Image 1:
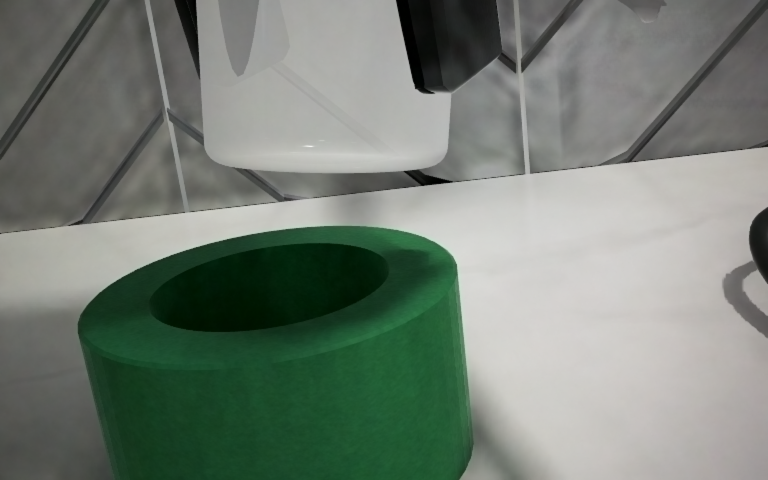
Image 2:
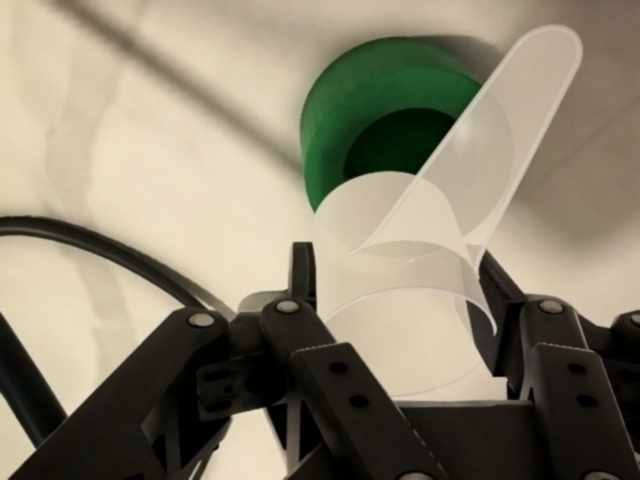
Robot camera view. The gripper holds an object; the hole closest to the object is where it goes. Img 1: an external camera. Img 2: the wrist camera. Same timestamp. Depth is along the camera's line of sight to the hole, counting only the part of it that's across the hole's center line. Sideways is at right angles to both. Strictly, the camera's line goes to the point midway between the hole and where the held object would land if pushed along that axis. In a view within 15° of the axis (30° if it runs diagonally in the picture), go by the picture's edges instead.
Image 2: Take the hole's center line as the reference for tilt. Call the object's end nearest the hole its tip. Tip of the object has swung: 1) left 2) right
2
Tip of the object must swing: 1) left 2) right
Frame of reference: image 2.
1
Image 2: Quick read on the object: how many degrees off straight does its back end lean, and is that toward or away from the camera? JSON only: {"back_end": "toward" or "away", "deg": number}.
{"back_end": "away", "deg": 9}
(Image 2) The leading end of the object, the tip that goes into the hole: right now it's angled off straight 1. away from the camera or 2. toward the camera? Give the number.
2
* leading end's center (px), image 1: [326, 162]
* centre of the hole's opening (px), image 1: [270, 282]
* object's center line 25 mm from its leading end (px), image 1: [327, 23]
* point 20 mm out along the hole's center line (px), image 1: [254, 183]
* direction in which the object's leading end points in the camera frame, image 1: [-0.02, 0.98, 0.18]
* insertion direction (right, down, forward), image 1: [0.11, 0.95, 0.30]
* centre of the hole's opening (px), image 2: [409, 172]
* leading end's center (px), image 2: [380, 222]
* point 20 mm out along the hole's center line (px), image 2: [423, 201]
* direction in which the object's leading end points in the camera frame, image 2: [-0.04, -0.70, 0.72]
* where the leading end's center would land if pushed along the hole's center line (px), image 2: [369, 188]
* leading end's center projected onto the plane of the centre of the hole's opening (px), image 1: [343, 279]
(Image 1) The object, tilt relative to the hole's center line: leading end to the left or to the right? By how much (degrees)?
left, 8°
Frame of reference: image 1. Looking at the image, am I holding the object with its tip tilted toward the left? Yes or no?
Yes
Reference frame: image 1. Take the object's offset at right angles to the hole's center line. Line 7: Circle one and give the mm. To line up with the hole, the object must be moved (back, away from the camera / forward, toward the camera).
Back, away from the camera, 5 mm
